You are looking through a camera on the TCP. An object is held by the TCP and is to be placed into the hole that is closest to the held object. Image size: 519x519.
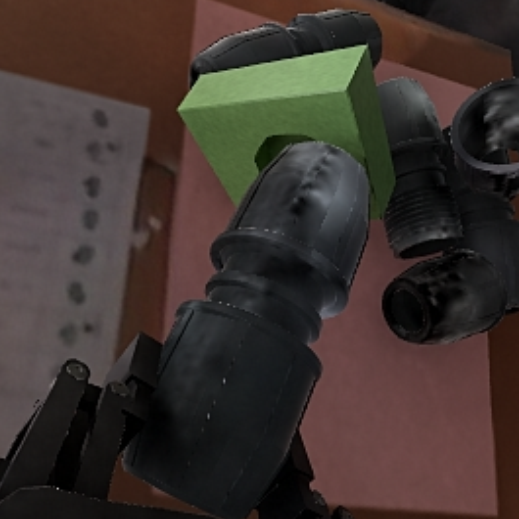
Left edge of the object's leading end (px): [278, 157]
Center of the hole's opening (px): [300, 172]
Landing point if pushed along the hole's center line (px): [337, 142]
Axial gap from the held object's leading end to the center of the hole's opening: 18 mm

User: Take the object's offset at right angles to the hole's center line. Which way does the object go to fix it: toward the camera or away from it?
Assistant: Away from the camera, 24 mm.

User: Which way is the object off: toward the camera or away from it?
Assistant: Toward the camera, 24 mm.
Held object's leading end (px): [322, 177]
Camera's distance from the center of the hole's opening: 19.7 cm
